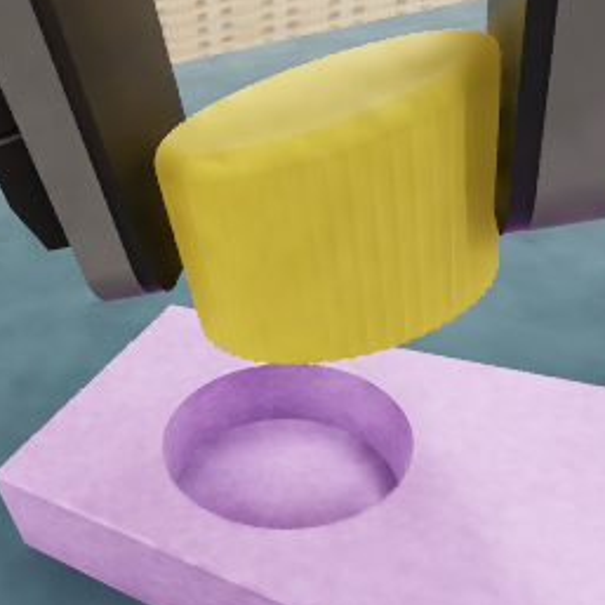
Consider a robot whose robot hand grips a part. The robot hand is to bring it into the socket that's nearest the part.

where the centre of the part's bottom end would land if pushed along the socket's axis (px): (327,436)
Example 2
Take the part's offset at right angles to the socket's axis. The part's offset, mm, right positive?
5.8 mm
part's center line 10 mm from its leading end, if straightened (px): (342,189)
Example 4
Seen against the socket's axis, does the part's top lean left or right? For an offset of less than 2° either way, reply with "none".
left
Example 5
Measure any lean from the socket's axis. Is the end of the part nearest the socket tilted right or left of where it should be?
right
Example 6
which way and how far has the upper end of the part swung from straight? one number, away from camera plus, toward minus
+3°
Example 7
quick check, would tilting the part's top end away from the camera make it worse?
yes
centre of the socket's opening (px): (281,434)
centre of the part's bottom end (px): (336,286)
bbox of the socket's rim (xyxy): [161, 362, 413, 528]
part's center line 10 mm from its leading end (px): (322,191)
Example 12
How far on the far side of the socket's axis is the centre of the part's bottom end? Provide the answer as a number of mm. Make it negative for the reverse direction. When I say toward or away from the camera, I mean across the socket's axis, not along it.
-0.2
